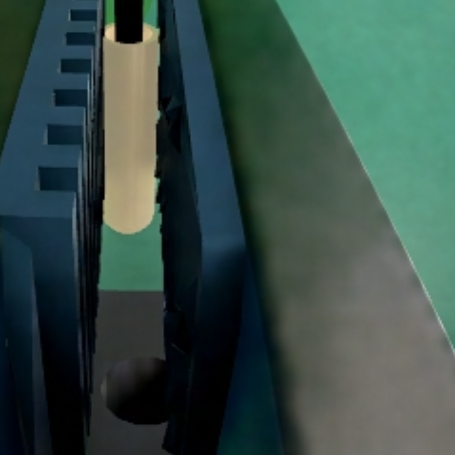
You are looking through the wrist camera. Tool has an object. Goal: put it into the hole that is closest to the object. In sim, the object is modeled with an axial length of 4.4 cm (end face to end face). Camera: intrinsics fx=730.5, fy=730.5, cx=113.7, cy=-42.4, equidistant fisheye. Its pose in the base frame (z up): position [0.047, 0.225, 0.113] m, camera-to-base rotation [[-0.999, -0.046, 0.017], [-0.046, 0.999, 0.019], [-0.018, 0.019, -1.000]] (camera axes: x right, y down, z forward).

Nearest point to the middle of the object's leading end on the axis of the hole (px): (153, 241)

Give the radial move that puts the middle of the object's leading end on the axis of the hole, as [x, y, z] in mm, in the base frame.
[-2.7, 0.8, 3.0]

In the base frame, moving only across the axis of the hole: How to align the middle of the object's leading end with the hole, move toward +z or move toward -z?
+z

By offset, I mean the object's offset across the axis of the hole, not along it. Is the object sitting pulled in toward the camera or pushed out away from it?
Pushed out away from the camera, 3 mm.

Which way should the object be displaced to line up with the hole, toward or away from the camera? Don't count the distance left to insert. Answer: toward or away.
toward
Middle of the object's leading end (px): (127, 222)

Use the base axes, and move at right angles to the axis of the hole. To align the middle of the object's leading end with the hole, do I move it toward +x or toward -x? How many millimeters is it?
-x, 3 mm
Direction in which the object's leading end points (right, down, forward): [0.00, 0.95, 0.31]
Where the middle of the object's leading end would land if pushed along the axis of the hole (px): (125, 371)

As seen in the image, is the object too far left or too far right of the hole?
Too far left

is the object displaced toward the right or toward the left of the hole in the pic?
toward the left
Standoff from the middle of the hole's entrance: 26 mm
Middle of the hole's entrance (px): (146, 389)
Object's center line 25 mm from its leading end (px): (128, 14)
